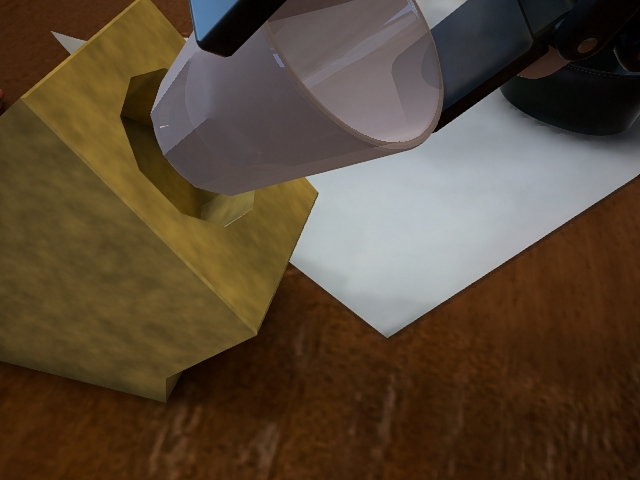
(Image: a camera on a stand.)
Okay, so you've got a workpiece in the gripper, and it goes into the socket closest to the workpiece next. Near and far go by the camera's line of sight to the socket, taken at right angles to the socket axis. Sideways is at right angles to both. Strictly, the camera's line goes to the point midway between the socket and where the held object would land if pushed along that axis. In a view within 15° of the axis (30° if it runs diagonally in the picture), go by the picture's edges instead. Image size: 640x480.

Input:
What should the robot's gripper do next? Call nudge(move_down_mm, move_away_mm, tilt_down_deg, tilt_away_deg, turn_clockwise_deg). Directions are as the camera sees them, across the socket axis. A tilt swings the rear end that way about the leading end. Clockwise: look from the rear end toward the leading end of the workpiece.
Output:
nudge(0.3, -0.1, 0, 10, 0)

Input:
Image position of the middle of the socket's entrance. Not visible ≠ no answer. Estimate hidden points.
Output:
[194, 145]

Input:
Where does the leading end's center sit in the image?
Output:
[207, 135]

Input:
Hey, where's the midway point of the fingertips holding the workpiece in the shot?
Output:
[305, 75]

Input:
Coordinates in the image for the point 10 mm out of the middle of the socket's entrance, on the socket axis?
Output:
[219, 128]

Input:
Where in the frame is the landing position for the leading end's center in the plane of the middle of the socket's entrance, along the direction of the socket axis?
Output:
[193, 144]

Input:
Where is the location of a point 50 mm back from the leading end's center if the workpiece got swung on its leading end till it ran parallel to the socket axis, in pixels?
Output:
[349, 33]

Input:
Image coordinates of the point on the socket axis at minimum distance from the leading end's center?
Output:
[207, 136]
